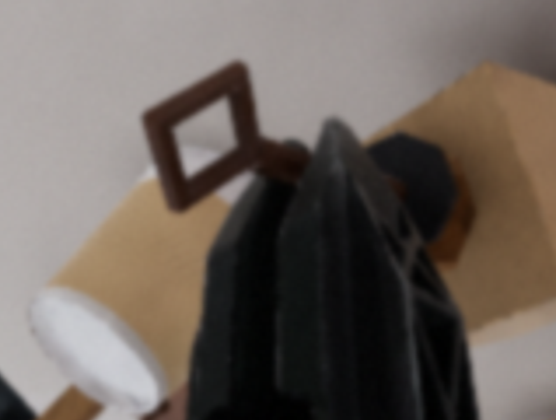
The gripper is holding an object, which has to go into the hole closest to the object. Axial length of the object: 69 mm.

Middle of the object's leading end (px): [401, 194]
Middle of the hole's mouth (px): [413, 214]
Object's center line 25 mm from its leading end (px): [336, 177]
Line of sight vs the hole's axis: 39.3°
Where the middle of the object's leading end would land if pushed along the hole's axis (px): [424, 197]
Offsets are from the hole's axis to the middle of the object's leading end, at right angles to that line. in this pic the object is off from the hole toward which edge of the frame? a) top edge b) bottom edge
a
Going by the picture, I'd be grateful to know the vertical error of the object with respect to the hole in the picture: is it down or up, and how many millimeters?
Up, 3.9 mm
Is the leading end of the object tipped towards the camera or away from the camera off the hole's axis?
Away
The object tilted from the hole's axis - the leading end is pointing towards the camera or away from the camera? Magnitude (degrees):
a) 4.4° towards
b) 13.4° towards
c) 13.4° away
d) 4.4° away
c
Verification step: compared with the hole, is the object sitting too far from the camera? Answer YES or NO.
NO
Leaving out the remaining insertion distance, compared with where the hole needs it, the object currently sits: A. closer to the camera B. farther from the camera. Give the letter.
A
